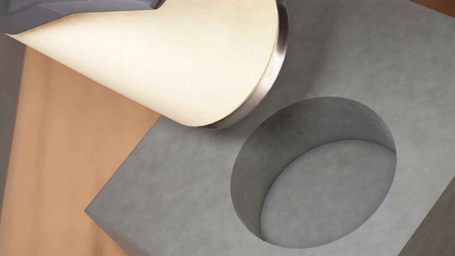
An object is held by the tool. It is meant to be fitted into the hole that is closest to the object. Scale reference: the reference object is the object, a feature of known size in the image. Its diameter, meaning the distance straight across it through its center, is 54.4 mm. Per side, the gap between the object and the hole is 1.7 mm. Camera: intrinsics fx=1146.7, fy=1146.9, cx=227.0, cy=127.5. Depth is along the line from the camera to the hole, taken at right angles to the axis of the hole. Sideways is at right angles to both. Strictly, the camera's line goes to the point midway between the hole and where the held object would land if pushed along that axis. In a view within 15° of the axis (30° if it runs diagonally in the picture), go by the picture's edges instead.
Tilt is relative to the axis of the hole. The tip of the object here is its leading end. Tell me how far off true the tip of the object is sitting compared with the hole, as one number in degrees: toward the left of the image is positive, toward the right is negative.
-22.9°
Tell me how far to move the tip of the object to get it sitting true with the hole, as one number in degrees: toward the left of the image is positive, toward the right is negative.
22.9°
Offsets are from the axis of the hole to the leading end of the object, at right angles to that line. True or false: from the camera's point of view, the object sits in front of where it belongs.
False
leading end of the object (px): (227, 52)
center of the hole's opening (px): (311, 169)
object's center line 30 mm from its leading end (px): (161, 19)
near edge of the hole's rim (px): (352, 232)
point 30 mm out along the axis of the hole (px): (280, 122)
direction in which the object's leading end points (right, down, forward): [0.69, 0.29, 0.67]
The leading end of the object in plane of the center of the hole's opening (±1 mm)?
no
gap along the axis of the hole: 36.7 mm
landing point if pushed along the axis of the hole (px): (267, 112)
